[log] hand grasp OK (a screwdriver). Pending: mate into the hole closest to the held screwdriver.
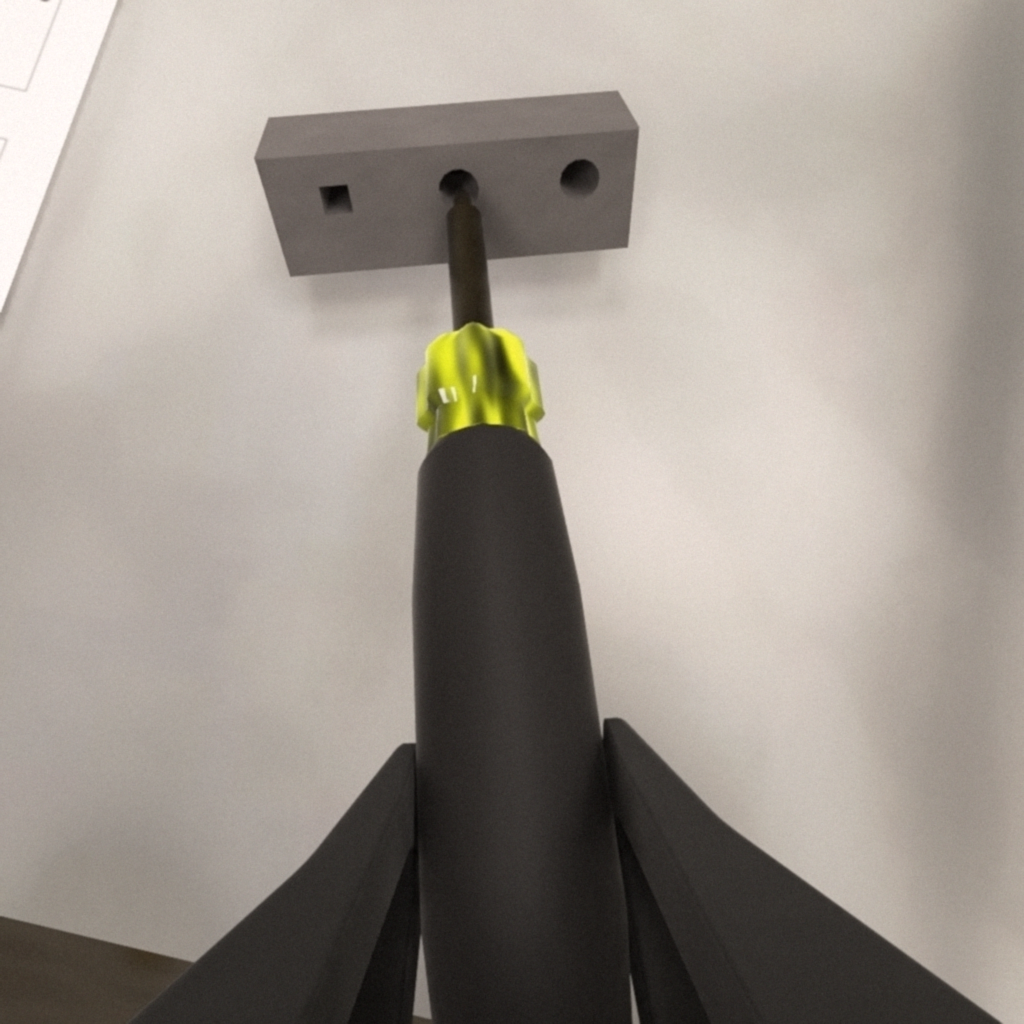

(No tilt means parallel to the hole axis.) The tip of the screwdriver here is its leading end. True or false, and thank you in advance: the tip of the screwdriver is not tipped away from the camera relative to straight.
True
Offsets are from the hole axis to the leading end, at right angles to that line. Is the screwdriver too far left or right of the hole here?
right
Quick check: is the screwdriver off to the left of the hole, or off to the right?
It's off to the right.
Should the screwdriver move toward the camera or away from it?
away
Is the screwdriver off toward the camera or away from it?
toward
